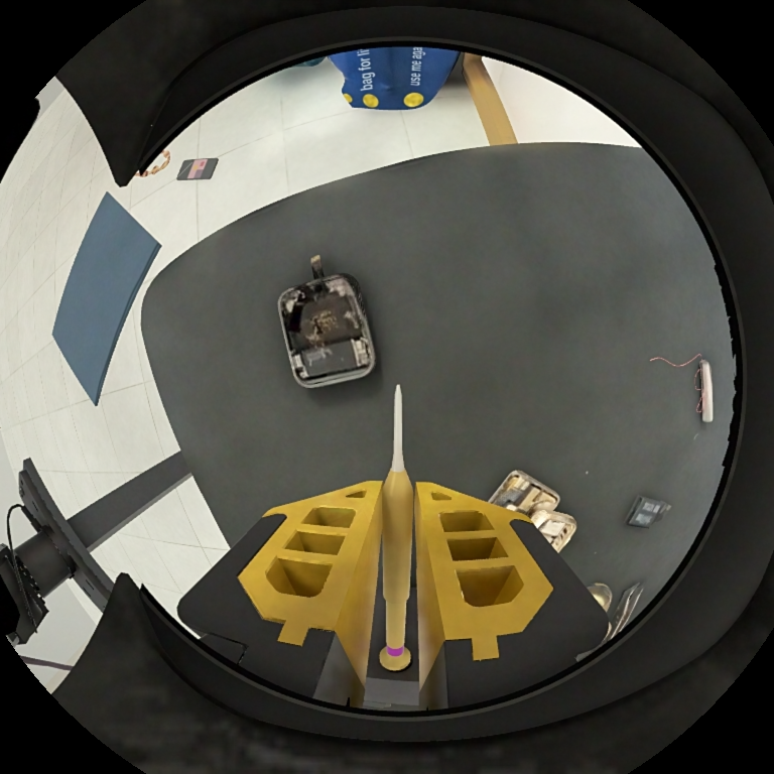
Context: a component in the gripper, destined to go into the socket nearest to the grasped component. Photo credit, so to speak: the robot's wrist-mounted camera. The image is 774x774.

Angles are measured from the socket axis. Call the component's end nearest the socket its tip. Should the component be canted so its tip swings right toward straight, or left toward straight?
Right
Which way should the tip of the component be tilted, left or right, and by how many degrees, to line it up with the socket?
Right, 9 degrees
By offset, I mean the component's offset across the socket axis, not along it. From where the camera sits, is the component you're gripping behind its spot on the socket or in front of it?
In front
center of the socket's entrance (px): [397, 660]
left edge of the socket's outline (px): [382, 664]
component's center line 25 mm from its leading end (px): [395, 631]
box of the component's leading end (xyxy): [379, 648, 410, 671]
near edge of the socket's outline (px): [401, 672]
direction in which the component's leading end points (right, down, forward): [0.00, 0.99, 0.15]
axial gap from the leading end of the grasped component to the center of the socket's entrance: 7.4 mm
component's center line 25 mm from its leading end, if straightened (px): [385, 632]
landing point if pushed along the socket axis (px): [397, 666]
